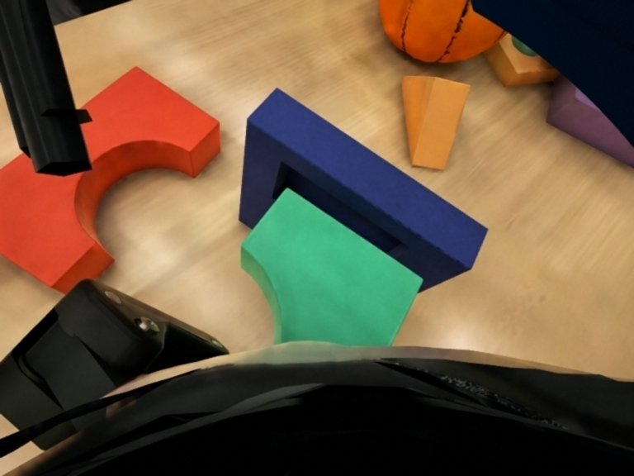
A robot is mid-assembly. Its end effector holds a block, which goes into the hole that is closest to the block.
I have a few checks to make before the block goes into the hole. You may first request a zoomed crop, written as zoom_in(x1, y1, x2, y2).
zoom_in(180, 20, 570, 410)
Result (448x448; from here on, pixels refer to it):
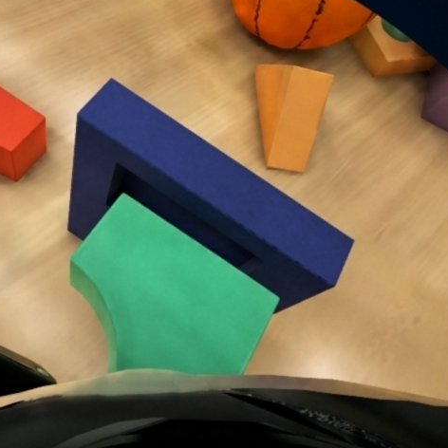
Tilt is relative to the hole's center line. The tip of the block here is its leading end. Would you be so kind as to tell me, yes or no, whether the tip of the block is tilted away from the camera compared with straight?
No
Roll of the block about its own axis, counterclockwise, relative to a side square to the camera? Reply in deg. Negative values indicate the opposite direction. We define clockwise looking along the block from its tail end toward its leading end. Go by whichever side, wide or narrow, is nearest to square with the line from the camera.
-3.8
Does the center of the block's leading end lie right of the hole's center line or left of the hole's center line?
right
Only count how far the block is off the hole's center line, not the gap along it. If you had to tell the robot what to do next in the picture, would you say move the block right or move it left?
I'd say move it left.
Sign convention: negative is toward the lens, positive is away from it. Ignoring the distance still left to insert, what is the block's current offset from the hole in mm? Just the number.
-13
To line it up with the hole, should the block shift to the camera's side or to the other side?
the other side
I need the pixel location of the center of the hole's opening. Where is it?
[177, 230]
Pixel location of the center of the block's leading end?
[189, 257]
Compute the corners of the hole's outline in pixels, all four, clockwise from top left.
[116, 161], [265, 261], [228, 287], [105, 204]
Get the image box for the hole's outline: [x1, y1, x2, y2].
[105, 161, 265, 287]
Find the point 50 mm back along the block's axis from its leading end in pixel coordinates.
[125, 356]
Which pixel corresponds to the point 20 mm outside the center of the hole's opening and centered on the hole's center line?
[156, 262]
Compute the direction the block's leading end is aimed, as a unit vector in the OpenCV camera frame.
[0.53, -0.76, 0.38]
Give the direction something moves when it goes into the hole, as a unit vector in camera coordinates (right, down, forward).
[0.51, -0.75, 0.42]
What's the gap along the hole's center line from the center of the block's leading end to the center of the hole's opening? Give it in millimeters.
15 mm
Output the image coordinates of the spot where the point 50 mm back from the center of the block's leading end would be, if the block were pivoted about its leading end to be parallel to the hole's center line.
[127, 356]
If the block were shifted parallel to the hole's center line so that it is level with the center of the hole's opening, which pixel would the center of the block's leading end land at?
[205, 232]
